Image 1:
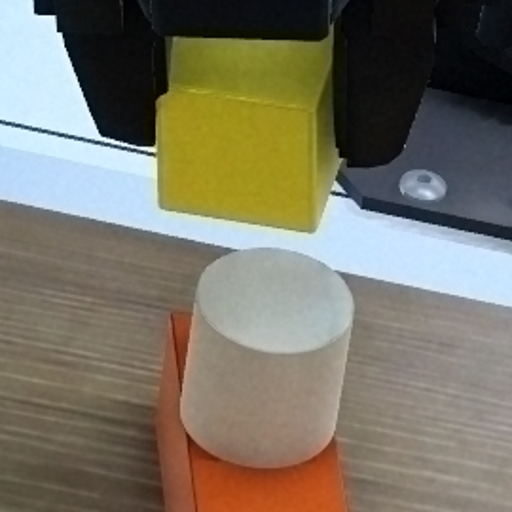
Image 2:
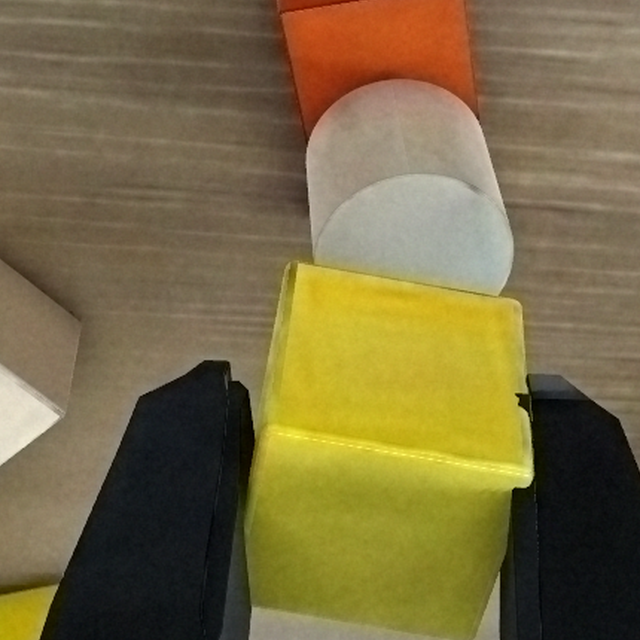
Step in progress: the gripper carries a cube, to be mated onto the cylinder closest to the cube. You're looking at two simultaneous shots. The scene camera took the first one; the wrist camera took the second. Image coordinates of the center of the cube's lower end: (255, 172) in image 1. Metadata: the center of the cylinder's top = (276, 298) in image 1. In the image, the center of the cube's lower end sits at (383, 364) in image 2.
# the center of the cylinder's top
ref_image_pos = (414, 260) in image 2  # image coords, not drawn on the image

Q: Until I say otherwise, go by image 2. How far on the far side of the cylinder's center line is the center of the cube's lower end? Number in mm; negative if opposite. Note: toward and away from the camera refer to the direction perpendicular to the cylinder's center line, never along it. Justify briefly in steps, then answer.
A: Image 2: leading end at (383, 364), cylinder at (414, 260)
Image 1: leading end at (255, 172), cylinder at (276, 298)
Let g be the gap along the axis, d the offset away from image 2's camera, and s the offset to the right in image 2
s ≈ -6.6 mm
In image 2 it looks 12.4 mm out along the axis: 0.59 g + 0.81 d + 0.02 s = 12.4
In image 1 it looks 22.0 mm out along the axis: 0.76 g - 0.64 d + 0.13 s = 22.0
Solving: g = 26.7 mm, d = -4.0 mm
Final answer: -4.0

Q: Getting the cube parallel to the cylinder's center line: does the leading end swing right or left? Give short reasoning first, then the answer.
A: Leading end at (383, 364)
20 mm back along its center line: (377, 481)
If it were straight, that would be at (398, 477)
The difference has a component of 21.1 px left
At about 8.65 px/mm, that's 21.1 / 8.65 = 2.4 mm
Its rear end leans asin(2.4 / 20) = 7° that way, so its leading end points right
Final answer: left

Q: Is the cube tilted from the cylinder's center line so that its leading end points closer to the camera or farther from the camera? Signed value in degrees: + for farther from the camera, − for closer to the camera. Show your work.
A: If it were straight, the cube would be seen about 40° from end-on
It's seen about 42° from end-on
Its rear end leans 42 - 40 = 2° farther from the camera, so its leading end points closer to the camera
Final answer: -2

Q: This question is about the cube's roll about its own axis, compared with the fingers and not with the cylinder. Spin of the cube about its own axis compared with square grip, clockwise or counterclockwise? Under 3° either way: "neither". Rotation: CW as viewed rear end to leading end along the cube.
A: clockwise

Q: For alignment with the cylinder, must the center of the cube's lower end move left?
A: no

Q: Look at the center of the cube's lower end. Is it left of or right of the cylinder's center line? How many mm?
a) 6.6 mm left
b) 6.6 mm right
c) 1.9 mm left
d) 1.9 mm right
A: a
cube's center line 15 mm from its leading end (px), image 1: (254, 107)
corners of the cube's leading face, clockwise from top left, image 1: (196, 109), (352, 134), (316, 236), (156, 211)
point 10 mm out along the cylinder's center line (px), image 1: (282, 257)
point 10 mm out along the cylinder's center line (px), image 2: (422, 301)
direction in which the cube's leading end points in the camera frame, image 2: [0.08, -0.54, 0.84]
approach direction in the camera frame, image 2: [-0.04, -0.52, 0.86]
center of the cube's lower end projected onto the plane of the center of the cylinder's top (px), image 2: (366, 246)
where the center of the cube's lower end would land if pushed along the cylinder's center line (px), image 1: (239, 283)

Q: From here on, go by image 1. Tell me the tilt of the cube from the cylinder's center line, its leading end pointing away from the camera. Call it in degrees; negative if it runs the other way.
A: 2

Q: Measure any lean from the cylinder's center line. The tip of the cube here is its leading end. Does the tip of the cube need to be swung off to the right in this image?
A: No.
